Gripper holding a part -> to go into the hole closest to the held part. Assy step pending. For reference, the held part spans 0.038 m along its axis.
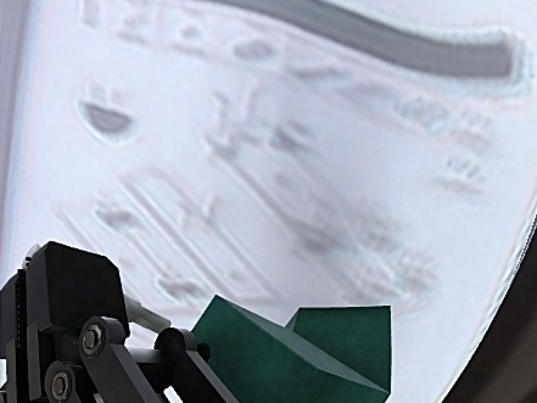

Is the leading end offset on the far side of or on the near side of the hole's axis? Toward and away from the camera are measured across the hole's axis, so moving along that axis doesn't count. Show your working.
Leading end at [165, 327], hole at [198, 357]
Gap along the axis ≈ 8.6 mm
Pushed straight in, it lands at [190, 338]
Its miss has a component of 15.5 px to the far side
Scale that way ≈ 2.52 px/mm
Offset = 15.5 / 2.52 = 6.2 mm
So: Far side
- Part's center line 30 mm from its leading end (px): [60, 274]
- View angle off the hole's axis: 50°
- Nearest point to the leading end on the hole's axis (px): [172, 346]
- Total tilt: 2°
